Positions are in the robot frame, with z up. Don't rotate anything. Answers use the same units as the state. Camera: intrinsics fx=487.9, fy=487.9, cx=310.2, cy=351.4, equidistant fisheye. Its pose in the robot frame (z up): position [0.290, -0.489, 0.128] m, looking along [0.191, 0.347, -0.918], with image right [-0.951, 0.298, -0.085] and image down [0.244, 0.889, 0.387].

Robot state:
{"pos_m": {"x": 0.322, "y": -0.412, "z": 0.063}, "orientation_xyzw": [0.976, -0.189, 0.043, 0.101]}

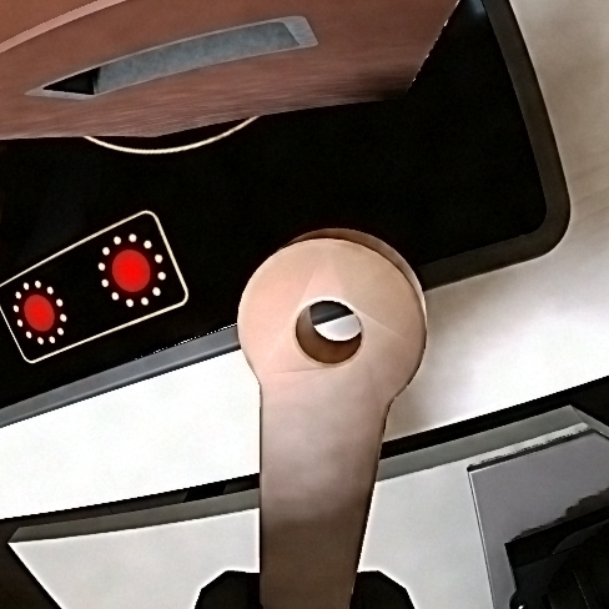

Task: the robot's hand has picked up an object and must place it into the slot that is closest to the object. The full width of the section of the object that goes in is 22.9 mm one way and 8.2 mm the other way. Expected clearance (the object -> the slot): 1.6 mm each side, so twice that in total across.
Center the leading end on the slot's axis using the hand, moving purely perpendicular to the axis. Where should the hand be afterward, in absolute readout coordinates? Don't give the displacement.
{"x": 0.337, "y": -0.415, "z": 0.070}
